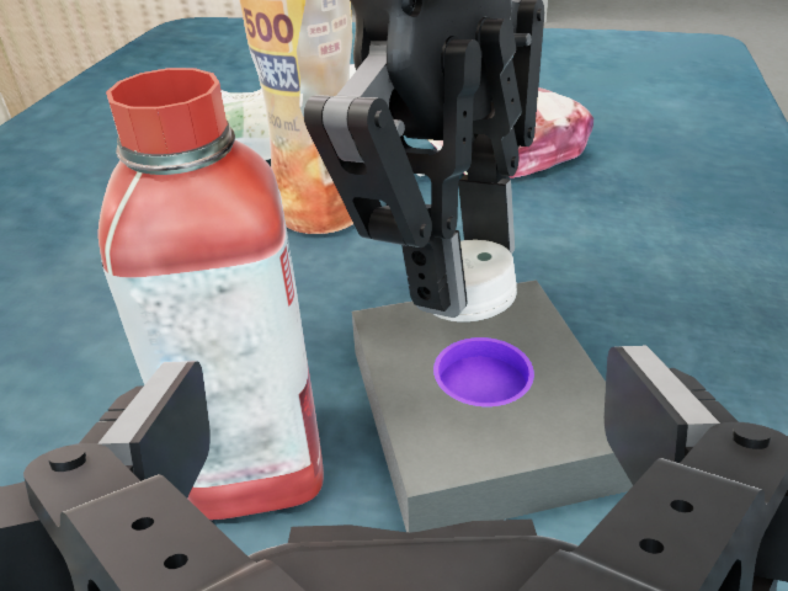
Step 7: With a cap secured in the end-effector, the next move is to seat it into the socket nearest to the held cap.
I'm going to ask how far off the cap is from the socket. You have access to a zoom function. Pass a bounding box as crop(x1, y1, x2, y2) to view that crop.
crop(390, 200, 610, 420)
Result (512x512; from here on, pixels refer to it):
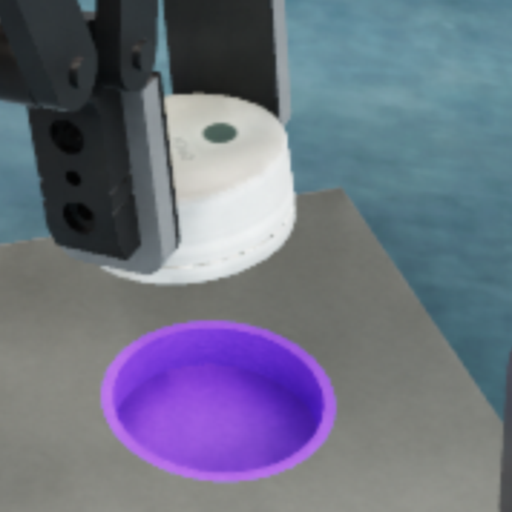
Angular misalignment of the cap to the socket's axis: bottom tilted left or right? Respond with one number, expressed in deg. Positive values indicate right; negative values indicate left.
+8
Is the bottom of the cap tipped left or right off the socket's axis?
right
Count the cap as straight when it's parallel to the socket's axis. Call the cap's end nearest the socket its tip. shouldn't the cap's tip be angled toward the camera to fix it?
no
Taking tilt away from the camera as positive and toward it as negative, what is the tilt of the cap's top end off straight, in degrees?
+5°
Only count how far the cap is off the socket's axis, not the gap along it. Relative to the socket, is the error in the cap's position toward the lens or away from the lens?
Away from the lens
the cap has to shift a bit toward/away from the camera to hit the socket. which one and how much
toward, 1.3 mm
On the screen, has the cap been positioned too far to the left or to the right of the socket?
It has been positioned too far to the left.
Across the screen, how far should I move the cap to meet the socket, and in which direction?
7.8 mm to the right
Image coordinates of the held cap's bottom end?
[186, 224]
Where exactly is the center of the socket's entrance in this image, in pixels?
[217, 396]
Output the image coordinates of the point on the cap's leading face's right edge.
[295, 216]
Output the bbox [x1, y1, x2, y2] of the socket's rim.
[112, 327, 323, 472]
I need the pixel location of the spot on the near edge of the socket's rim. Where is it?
[214, 472]
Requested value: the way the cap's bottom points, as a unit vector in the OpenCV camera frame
[0.16, 0.84, 0.52]
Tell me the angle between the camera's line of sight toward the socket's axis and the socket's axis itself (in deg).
47 degrees
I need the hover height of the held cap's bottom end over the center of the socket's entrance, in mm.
43.0 mm
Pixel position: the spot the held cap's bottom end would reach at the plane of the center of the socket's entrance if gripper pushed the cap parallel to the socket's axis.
[179, 389]
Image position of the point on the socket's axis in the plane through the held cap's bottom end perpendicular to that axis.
[228, 230]
